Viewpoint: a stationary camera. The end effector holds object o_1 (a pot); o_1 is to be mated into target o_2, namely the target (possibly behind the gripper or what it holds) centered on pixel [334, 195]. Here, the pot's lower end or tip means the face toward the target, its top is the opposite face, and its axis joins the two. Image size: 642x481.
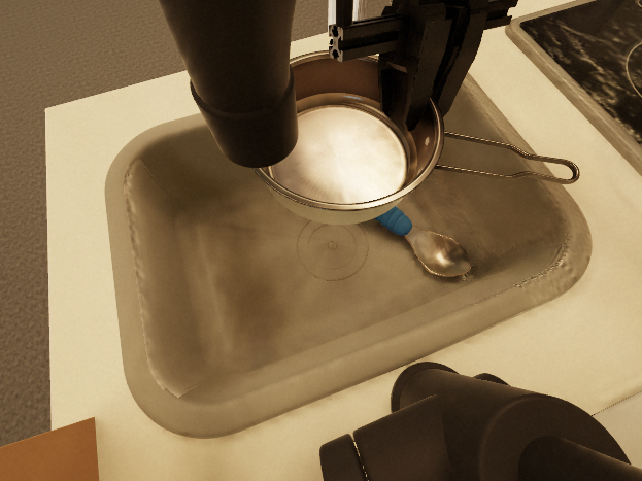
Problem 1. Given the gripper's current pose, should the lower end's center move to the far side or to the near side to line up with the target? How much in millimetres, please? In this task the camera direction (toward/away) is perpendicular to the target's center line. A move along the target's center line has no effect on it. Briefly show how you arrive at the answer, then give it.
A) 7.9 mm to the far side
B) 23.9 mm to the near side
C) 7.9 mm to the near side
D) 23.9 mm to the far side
Lower end at [337, 158], target at [334, 195]
Gap along the axis ≈ 1.3 mm
Pushed straight in, it lands at [337, 160]
Its miss has a component of 35.4 px to the far side
Scale that way ≈ 1.48 px/mm
Offset = 35.4 / 1.48 = 23.9 mm
Answer: B

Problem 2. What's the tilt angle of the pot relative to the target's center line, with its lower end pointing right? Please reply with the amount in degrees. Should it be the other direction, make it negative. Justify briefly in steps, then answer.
Lower end at [337, 158]
30 mm back along its center line: [341, 117]
If it were straight, that would be at [340, 117]
The difference has a component of 1.4 px right
At about 2.11 px/mm, that's 1.4 / 2.11 = 0.7 mm
Its top leans asin(0.7 / 30) = 1° that way, so its lower end points left
Answer: -1

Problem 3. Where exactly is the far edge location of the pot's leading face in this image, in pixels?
[341, 104]

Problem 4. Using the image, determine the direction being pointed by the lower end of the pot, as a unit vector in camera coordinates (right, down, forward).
[-0.01, 0.34, 0.94]
